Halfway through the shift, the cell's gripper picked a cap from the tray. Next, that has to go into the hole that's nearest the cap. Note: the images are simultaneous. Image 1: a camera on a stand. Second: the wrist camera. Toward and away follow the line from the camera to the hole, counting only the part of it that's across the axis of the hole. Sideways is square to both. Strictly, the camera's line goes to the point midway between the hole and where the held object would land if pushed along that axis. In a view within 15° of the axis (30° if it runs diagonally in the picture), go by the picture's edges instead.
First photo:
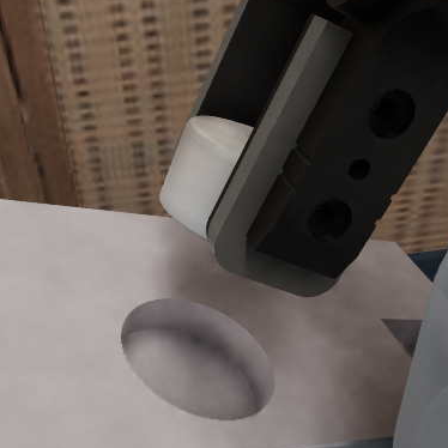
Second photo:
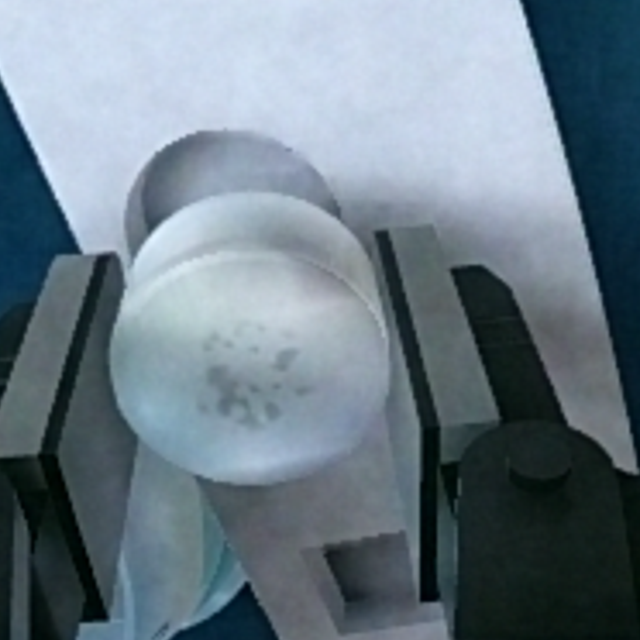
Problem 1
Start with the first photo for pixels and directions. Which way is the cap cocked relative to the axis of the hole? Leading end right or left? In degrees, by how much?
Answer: Right, 3°
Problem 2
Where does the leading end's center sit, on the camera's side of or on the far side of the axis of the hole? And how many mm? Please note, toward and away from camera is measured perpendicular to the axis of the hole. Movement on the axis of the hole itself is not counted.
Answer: Far side, 6.5 mm
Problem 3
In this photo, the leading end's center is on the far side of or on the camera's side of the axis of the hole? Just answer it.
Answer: Far side
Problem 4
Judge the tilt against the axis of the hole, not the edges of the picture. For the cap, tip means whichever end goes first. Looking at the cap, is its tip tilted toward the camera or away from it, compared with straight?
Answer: toward
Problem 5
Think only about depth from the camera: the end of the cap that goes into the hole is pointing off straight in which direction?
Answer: Toward the camera
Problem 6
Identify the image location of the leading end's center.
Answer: [236, 224]
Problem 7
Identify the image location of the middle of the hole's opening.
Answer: [199, 354]
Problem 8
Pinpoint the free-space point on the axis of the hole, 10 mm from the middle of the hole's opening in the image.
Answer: [219, 317]
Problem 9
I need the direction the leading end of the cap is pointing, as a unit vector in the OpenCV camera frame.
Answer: [-0.35, 0.84, 0.41]
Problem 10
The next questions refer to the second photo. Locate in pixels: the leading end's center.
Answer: [252, 308]
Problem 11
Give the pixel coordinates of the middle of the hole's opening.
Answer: [232, 236]
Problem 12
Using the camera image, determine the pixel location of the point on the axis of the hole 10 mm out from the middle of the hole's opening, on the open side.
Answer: [217, 267]
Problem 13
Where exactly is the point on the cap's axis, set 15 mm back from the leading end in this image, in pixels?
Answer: [249, 378]
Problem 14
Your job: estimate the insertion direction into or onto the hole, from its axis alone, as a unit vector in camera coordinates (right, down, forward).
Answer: [0.17, -0.47, 0.86]
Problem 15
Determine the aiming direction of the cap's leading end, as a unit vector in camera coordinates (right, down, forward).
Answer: [0.01, -0.48, 0.88]
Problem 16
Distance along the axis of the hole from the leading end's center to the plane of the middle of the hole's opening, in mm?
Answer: 25.7 mm
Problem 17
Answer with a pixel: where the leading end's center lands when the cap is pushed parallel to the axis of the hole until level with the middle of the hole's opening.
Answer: [286, 222]
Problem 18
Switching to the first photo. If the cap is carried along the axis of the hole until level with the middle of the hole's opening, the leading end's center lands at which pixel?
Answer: [185, 324]
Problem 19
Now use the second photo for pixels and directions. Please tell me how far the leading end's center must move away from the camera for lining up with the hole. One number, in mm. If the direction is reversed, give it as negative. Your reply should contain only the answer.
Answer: 5.6
